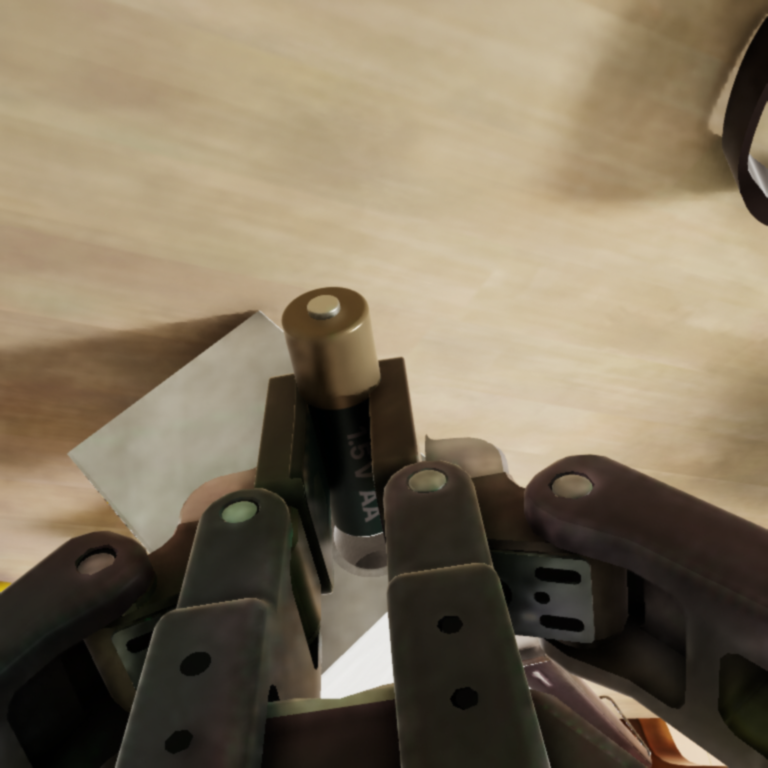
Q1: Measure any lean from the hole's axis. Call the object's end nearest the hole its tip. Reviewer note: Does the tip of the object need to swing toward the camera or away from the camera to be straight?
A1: The tip needs to swing 17° away from the camera.
